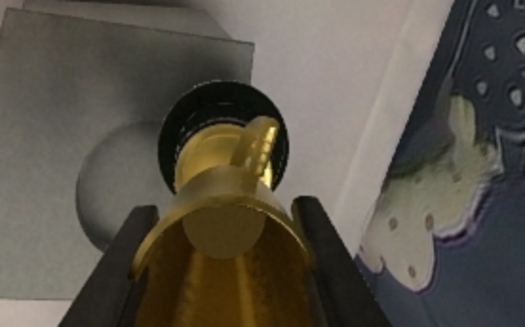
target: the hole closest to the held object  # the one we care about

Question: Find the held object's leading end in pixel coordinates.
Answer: x=223, y=146

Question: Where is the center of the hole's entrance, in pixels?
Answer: x=146, y=187

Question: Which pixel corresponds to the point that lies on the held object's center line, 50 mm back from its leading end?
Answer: x=224, y=196

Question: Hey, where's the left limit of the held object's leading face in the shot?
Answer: x=157, y=146

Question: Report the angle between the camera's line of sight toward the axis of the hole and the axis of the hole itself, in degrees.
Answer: 12°

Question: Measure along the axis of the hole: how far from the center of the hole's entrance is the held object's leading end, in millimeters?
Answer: Unclear when looking along the axis: about 11 to 32 mm. A side view would settle it.

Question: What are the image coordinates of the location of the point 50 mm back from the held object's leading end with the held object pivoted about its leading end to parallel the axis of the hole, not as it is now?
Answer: x=257, y=173

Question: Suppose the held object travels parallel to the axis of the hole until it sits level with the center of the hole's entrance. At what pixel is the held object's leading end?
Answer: x=214, y=139

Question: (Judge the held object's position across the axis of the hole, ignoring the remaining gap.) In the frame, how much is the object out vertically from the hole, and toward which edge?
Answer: 17.1 mm, toward the top edge

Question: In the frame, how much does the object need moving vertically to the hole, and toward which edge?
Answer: 17.1 mm, toward the bottom edge

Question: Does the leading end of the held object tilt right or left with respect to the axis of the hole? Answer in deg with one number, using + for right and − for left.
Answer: 10

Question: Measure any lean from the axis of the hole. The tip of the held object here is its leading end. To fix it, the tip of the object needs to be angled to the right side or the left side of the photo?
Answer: It needs to be angled to the left side.

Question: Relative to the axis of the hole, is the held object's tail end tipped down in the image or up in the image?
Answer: down

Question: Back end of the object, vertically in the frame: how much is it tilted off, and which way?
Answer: 6°, down

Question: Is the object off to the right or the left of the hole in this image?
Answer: The right
